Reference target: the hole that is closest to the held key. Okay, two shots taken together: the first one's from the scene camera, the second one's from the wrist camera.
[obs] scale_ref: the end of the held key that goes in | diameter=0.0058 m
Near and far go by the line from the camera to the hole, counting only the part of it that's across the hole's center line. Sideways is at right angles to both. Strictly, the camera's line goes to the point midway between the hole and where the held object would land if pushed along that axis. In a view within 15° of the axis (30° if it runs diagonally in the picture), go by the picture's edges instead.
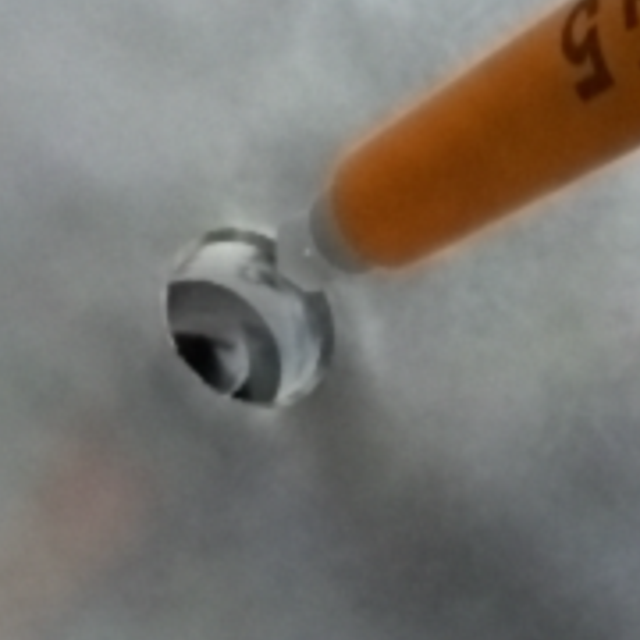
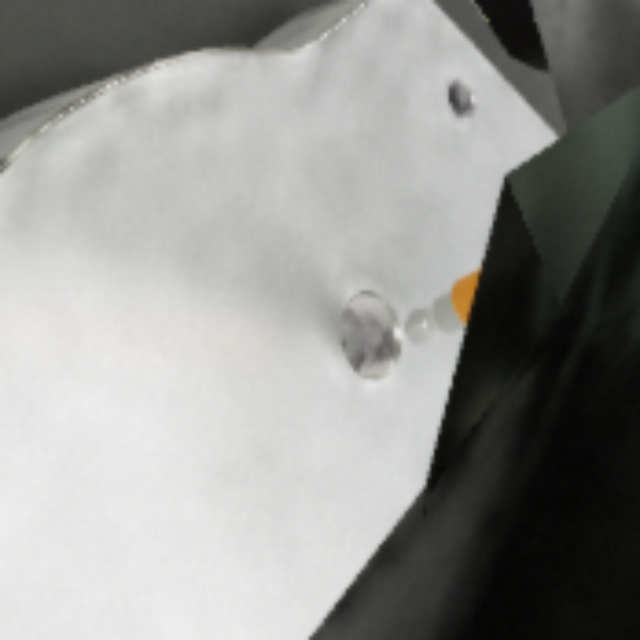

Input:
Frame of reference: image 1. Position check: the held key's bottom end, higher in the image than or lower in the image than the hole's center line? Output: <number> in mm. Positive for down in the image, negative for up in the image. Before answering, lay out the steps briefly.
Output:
Leading end at (302, 256), hole at (249, 317)
Gap along the axis ≈ 7.8 mm
Pushed straight in, it lands at (247, 307)
Its miss has a component of 8.5 px up in the image
Scale that way ≈ 14.76 px/mm
Offset = 8.5 / 14.76 = 0.6 mm
Final answer: -0.6
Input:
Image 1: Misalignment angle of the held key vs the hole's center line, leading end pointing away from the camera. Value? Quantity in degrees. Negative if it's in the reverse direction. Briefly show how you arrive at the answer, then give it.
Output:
If it were straight, the held key would be seen about 40° from end-on
It's seen about 30° from end-on
Its rear end leans 40 - 30 = 10° toward the camera, so its leading end points away from the camera
Final answer: 10
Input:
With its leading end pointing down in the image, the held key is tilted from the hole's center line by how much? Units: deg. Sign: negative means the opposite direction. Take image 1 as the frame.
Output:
-6
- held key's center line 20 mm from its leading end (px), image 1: (467, 157)
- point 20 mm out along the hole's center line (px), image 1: (406, 173)
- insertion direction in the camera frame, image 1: [-0.39, 0.24, 0.89]
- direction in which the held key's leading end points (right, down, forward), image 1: [-0.34, 0.05, 0.94]
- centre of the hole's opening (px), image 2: (371, 335)
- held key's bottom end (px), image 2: (413, 331)
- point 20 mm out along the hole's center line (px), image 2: (477, 314)
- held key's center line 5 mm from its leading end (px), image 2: (438, 319)
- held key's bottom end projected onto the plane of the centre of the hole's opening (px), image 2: (373, 339)
